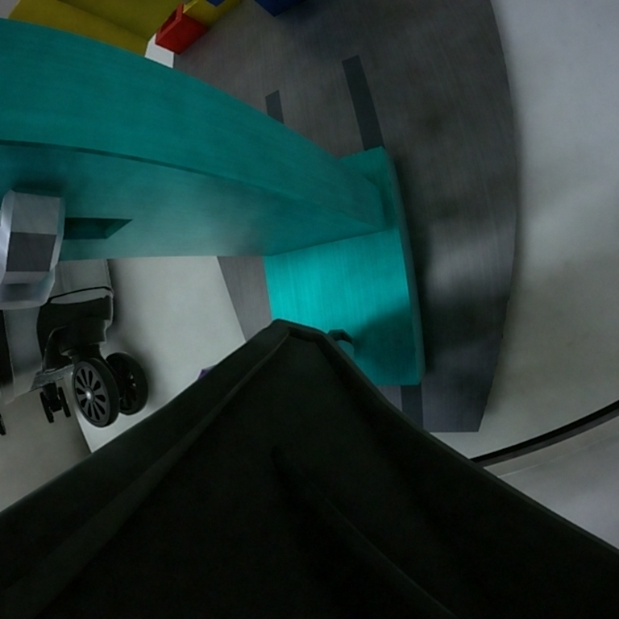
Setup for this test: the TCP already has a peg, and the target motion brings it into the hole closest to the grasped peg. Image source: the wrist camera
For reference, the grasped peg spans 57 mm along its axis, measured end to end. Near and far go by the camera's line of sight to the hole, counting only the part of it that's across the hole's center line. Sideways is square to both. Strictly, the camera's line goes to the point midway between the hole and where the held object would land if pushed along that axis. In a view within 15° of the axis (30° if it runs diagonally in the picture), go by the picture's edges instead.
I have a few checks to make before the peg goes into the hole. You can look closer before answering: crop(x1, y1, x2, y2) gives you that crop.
crop(300, 290, 400, 390)
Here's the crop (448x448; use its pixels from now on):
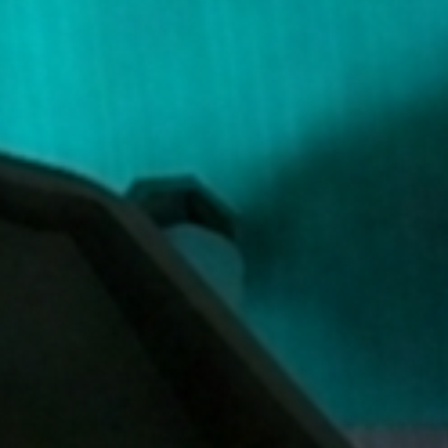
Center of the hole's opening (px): (173, 252)
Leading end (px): (212, 267)
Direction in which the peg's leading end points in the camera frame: [0.49, -0.11, 0.86]
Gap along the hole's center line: 0.6 mm
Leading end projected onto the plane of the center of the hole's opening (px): (215, 265)
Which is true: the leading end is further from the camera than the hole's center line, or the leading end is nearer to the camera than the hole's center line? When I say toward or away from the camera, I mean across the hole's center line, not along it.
Nearer
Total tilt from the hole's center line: 1 deg
